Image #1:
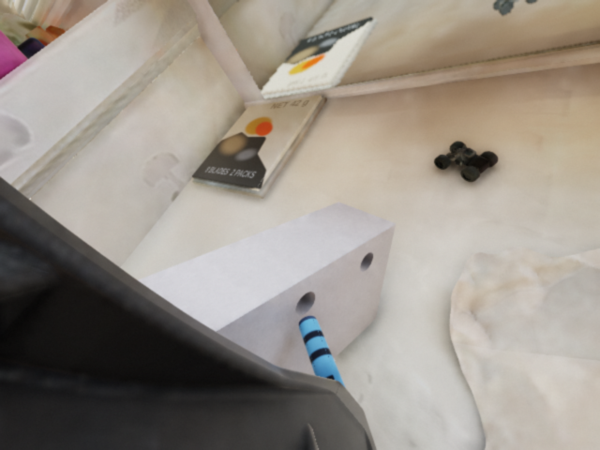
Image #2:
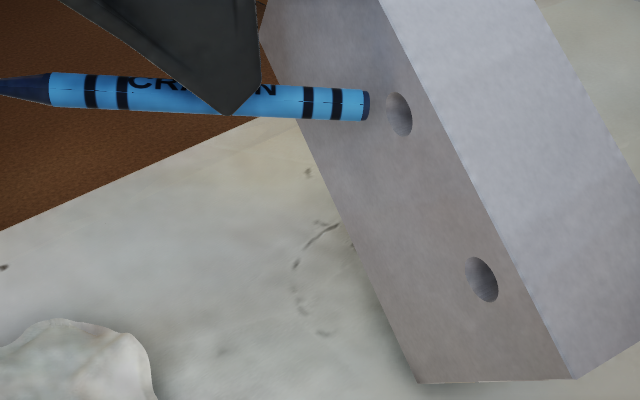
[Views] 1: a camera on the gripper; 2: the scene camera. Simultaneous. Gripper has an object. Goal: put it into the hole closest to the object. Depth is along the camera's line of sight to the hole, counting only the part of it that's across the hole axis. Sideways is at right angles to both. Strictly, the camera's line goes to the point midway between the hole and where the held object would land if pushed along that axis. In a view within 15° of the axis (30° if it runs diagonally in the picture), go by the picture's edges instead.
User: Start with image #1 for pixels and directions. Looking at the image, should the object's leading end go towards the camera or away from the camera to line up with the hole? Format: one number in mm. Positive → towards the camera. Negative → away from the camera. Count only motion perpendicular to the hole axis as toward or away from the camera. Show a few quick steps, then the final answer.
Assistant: Image #1: leading end at [307, 321], hole at [305, 303]
Image #2: leading end at [367, 105], hole at [398, 114]
Let g be the gap along the axis, d the offset away from image #1's camera, and s the offset downward in image #1
s ≈ 5.0 mm
In image #1 it looks 4.5 mm out along the axis: 0.87 g + 0.5 d - 0.01 s = 4.5
In image #2 it looks -4.5 mm across the axis (down is positive): 0.77 d - 0.64 s = -4.5
Solving: g = 6.2 mm, d = -1.7 mm
So: -1.7
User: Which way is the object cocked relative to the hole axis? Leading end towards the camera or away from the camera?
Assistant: away
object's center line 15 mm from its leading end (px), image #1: [320, 357]
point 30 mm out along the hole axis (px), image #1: [364, 352]
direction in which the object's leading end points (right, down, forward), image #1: [-0.30, -0.55, 0.78]
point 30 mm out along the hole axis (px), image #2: [291, 150]
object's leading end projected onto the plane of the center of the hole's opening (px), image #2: [387, 99]
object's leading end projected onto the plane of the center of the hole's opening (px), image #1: [296, 312]
